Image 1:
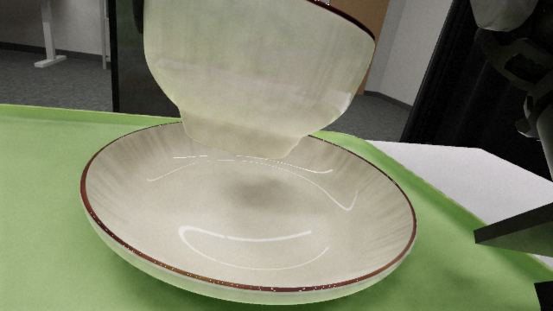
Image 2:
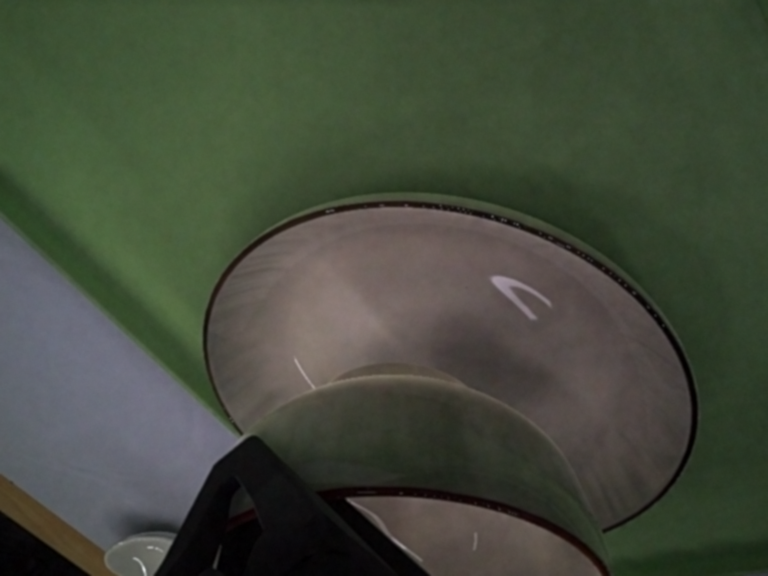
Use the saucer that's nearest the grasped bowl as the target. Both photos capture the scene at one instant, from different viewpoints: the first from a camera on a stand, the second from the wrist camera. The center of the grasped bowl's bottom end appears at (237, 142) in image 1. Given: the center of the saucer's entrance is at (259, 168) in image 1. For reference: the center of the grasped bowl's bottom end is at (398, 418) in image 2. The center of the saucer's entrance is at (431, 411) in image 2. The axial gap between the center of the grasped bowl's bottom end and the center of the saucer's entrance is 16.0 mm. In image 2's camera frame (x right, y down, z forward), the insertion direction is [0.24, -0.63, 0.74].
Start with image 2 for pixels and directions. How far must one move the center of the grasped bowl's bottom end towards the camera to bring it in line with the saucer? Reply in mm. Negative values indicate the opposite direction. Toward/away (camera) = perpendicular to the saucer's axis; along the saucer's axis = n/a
-11
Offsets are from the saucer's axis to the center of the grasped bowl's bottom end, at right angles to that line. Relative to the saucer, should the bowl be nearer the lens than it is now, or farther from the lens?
Farther
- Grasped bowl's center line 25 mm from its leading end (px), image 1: (247, 98)
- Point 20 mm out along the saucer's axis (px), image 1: (264, 137)
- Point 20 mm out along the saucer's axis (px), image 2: (420, 455)
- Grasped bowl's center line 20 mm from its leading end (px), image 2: (395, 468)
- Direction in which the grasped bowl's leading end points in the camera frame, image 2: [0.06, -0.65, 0.76]
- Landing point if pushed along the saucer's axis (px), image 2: (408, 384)
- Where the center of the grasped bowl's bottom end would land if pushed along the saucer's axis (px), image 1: (234, 167)
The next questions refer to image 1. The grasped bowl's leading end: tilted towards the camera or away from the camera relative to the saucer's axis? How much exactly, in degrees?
10 degrees towards
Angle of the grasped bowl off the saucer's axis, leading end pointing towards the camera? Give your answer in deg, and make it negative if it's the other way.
+10
